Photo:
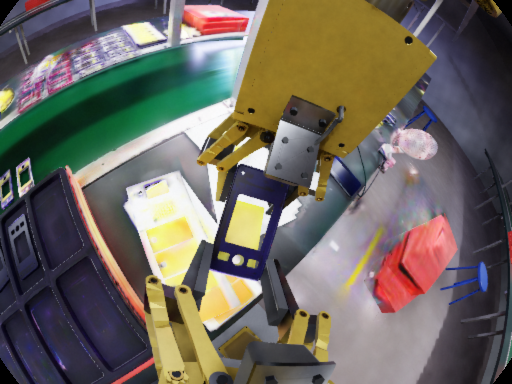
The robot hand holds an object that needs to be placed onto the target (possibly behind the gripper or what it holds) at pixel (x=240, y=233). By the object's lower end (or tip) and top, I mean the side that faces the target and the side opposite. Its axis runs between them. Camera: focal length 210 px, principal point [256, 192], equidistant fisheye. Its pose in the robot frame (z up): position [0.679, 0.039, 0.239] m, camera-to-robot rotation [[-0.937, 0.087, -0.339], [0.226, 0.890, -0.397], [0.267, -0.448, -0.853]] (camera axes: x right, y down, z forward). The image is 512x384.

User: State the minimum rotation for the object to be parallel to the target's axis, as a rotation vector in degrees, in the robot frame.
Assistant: [24, -10, 0]
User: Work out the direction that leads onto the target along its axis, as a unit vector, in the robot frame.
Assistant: [0.00, 0.00, -1.00]
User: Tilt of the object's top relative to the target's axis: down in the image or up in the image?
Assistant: Down
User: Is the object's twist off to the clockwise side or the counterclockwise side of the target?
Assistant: clockwise
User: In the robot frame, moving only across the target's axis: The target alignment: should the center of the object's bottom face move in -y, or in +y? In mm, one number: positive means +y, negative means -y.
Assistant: -2.1
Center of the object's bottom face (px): [248, 224]
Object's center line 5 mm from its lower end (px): [249, 224]
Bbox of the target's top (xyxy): [212, 197, 265, 272]
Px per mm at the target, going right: 0.9
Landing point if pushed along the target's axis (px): [239, 235]
